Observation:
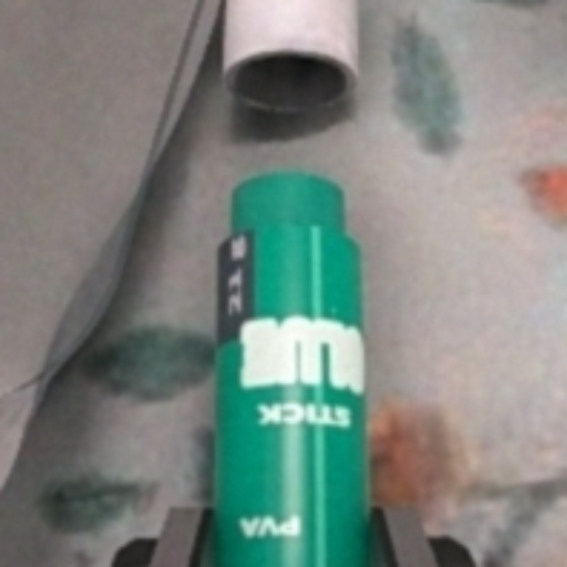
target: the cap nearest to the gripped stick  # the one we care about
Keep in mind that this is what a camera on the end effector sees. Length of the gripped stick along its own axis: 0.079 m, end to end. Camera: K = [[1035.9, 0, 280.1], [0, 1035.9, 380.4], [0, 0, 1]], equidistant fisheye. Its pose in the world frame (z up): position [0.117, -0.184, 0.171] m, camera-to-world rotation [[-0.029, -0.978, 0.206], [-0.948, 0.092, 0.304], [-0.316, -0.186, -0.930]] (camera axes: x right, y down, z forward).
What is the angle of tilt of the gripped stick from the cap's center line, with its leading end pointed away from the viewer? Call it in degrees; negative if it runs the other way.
4
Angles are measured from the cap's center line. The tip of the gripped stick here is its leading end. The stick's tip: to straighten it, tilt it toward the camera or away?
Toward, by 4°.
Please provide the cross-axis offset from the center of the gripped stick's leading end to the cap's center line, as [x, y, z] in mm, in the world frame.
[0.0, 0.6, -2.1]
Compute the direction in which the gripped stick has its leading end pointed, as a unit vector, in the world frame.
[1.00, 0.00, -0.07]
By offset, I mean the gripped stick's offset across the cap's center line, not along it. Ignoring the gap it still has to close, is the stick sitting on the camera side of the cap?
Yes
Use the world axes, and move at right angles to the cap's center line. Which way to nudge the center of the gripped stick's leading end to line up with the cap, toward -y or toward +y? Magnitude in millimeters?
1 mm +y
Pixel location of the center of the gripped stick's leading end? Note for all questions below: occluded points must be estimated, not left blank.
[288, 197]
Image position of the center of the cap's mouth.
[290, 82]
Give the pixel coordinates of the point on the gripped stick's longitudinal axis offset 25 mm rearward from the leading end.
[289, 336]
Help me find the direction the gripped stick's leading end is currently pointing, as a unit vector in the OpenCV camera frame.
[-0.01, -0.96, 0.27]
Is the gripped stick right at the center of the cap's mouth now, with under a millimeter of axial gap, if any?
No
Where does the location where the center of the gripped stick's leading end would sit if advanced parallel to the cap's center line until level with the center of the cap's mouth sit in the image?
[289, 76]
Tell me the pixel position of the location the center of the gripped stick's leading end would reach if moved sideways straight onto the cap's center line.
[288, 201]
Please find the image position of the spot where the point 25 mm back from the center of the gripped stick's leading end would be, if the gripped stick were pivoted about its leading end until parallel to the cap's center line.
[285, 340]
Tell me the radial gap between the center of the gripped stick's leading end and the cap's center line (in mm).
2
